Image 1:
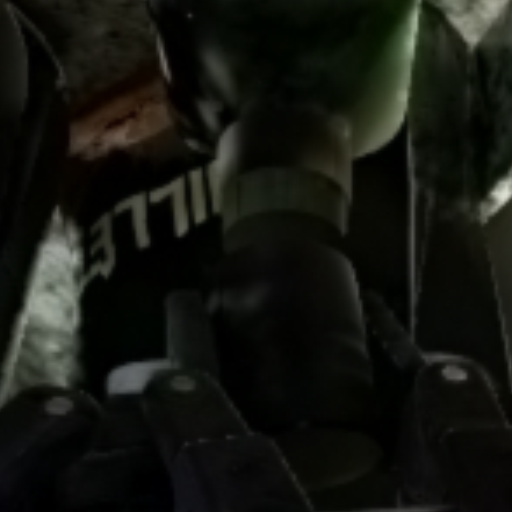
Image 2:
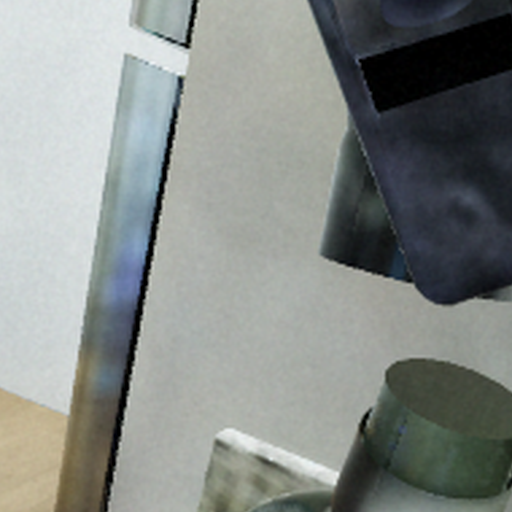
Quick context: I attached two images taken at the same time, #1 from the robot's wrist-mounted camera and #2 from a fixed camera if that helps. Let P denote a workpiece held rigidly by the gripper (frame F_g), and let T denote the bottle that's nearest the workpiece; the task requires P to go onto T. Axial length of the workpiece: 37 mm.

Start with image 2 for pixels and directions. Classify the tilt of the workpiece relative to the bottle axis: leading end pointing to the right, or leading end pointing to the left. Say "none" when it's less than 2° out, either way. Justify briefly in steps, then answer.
Leading end at [420, 276]
10 mm back along its center line: [435, 214]
If it were straight, that would be at [440, 215]
The difference has a component of 6.9 px to the left
At about 6.59 px/mm, that's 6.9 / 6.59 = 1.0 mm
Its rear end leans asin(1.0 / 10) = 6° that way, so its leading end points to the right
Final answer: right
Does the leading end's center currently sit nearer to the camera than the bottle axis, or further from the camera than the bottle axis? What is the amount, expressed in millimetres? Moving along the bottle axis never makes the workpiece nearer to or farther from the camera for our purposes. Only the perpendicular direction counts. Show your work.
Image 2: leading end at [420, 276], bottle at [460, 393]
Image 1: leading end at [277, 287], bottle at [283, 245]
Let g be the gap along the axis, d the offset away from image 2's camera, and s the offset to the right in image 2
s ≈ -12.9 mm
In image 2 it looks 15.0 mm out along the axis: 0.91 g + 0.4 d + 0.03 s = 15.0
In image 1 it looks -1.2 mm across the axis (right is positive): 0.98 d - 0.2 s = -1.2
Solving: g = 18.6 mm, d = -3.9 mm
Final answer: 3.9 mm nearer
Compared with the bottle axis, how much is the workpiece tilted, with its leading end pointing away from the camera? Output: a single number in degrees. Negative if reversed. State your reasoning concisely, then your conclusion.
If it were straight, the workpiece would be seen about 78° from end-on
It's seen about 86° from end-on
Its rear end leans 86 - 78 = 8° further from the camera, so its leading end points nearer to the camera
Final answer: -8
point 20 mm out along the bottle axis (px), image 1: [282, 326]
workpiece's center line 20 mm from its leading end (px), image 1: [289, 377]
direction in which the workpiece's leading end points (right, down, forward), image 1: [-0.02, -0.81, 0.59]
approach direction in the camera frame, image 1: [0.11, -0.86, 0.50]
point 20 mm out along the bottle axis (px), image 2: [499, 291]
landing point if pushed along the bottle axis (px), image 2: [386, 379]
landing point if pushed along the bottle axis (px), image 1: [278, 210]
